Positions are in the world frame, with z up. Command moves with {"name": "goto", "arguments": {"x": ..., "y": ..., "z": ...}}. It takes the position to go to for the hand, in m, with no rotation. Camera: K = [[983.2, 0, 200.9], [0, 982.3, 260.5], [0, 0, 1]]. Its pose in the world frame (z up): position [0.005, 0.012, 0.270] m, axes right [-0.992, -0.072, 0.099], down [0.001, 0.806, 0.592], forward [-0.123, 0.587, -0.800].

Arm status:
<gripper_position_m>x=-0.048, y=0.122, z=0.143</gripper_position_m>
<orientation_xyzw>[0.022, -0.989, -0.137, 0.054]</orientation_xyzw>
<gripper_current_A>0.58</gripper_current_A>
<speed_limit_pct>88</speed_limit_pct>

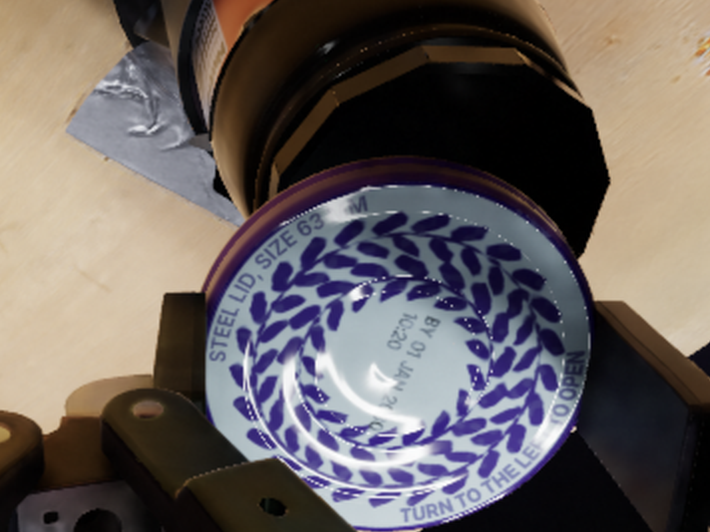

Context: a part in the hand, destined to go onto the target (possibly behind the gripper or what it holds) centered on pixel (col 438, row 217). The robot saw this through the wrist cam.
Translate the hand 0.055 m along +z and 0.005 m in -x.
{"name": "goto", "arguments": {"x": -0.053, "y": 0.122, "z": 0.198}}

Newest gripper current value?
0.58 A
